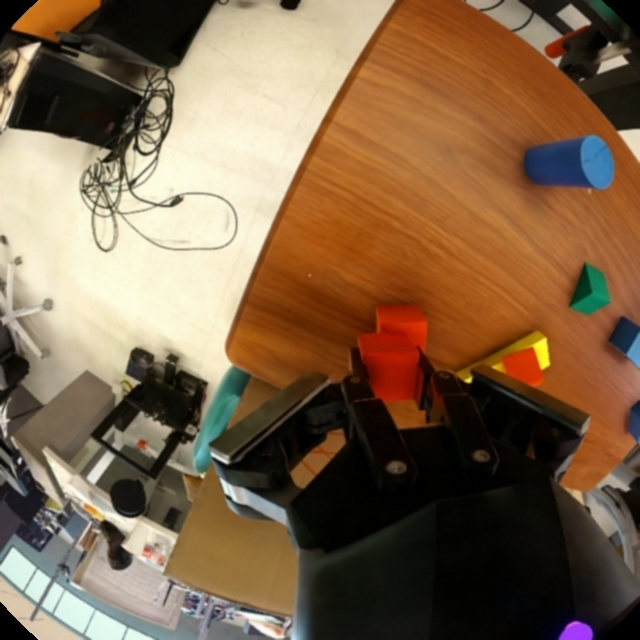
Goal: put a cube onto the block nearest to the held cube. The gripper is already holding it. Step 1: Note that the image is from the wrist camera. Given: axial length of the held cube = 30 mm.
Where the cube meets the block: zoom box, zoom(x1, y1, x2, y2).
zoom(310, 280, 460, 430)
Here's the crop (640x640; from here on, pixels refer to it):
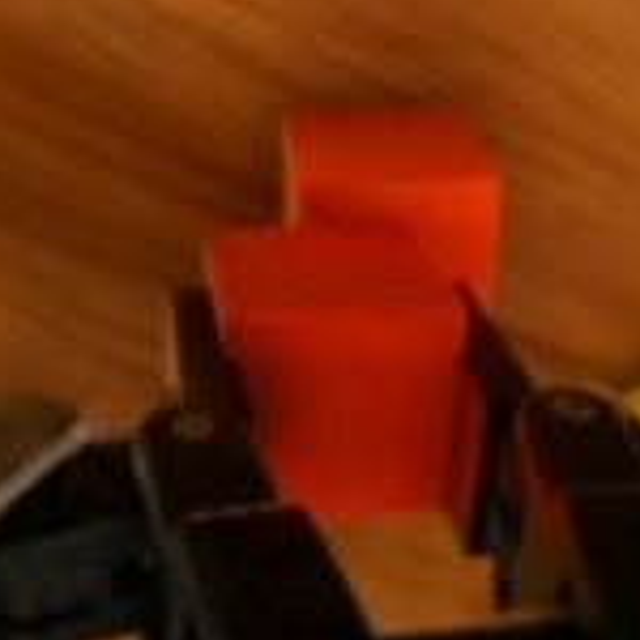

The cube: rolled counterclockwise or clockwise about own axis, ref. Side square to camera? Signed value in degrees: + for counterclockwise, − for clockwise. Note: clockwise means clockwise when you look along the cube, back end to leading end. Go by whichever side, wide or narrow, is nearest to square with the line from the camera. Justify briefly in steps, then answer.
Across its leading end, its midline runs from (205, 323) to (407, 312)
Square to the camera, that would run from (211, 354) to (403, 282)
So it's rolled about 19° clockwise
Final answer: -19

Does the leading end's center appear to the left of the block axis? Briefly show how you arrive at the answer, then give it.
Leading end at (307, 318), block at (398, 275)
Gap along the axis ≈ 3.0 mm
Pushed straight on, it lands at (306, 308)
Its miss has a component of 97.4 px left
Scale that way ≈ 6.91 px/mm
Offset = 97.4 / 6.91 = 14.1 mm
Final answer: Yes

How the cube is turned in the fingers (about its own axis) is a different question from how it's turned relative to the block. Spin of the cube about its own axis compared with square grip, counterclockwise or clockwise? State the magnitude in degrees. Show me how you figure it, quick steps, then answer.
Across its leading end, its midline runs from (205, 323) to (407, 312)
Square in the fingers, that would run from (205, 321) to (407, 315)
So it's rolled about 2° counterclockwise
Final answer: Counterclockwise, 2°

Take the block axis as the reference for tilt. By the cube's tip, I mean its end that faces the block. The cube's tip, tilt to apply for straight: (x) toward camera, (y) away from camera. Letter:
x

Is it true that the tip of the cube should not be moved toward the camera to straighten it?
No

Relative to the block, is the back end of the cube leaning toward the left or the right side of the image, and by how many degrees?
Toward the right side, 5 degrees

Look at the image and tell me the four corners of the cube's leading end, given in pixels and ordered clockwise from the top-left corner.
(204, 229), (411, 218), (402, 400), (206, 412)

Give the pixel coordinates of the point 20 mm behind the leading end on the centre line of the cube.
(331, 382)

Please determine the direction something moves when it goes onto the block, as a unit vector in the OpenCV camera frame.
[0.10, -0.40, 0.91]

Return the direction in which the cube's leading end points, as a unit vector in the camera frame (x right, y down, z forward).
[0.04, -0.30, 0.95]

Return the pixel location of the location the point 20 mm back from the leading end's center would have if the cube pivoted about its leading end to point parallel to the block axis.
(321, 396)

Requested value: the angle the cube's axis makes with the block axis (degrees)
7°
